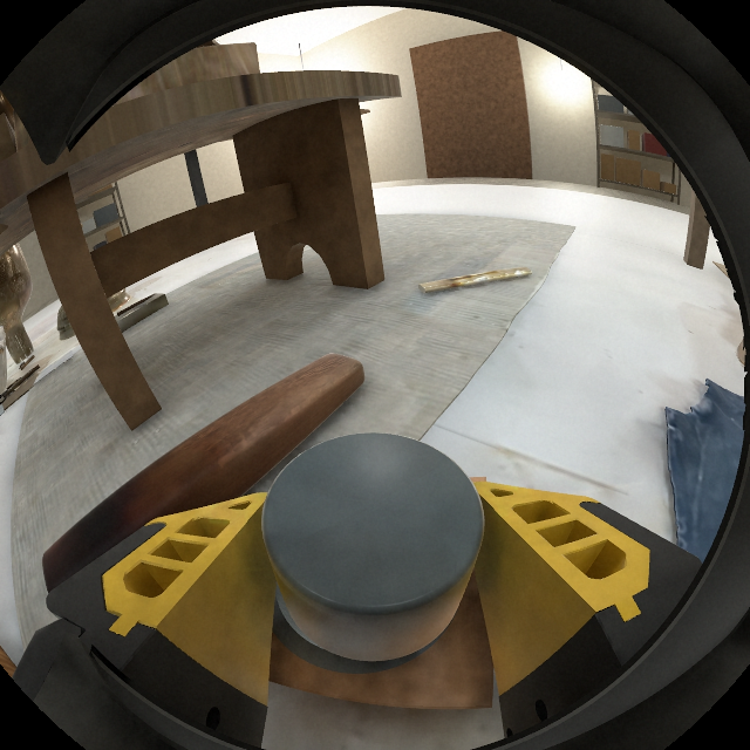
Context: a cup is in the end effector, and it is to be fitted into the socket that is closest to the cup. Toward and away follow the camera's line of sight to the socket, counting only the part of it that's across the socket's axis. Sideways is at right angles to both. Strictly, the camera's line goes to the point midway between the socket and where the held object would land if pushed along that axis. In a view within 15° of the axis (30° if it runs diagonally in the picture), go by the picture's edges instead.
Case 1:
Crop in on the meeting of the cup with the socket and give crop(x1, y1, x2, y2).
crop(160, 380, 530, 750)
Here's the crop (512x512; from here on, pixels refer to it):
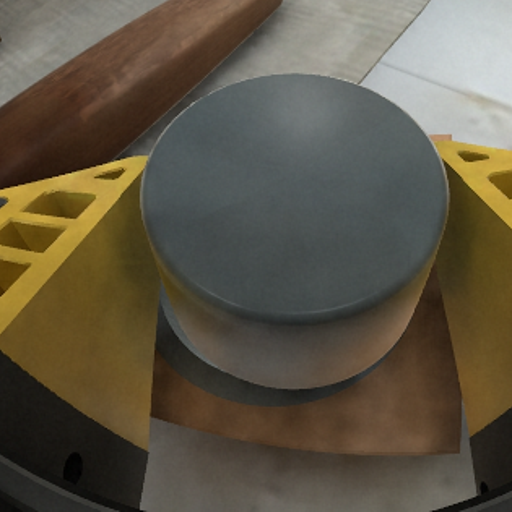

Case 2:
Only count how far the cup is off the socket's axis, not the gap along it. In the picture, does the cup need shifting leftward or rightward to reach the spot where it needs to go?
It needs shifting leftward.

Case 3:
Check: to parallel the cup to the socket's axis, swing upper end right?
No

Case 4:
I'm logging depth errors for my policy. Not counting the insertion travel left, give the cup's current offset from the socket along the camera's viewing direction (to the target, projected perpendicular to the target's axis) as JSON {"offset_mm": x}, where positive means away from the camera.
{"offset_mm": -6}

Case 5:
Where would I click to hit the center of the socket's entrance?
x=271, y=265

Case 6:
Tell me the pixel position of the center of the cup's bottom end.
x=293, y=270

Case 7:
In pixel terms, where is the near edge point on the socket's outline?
x=325, y=368

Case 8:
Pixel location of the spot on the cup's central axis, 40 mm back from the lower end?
x=294, y=183

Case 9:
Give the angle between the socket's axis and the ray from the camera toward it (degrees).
23 degrees

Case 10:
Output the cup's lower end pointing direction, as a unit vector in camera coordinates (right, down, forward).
[-0.01, 0.84, 0.54]

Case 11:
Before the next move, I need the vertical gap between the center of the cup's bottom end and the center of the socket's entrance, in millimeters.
5 mm

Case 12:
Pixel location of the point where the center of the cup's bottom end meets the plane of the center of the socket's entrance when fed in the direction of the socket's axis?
x=296, y=276

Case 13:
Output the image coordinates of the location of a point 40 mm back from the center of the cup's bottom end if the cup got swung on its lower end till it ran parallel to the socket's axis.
x=259, y=192
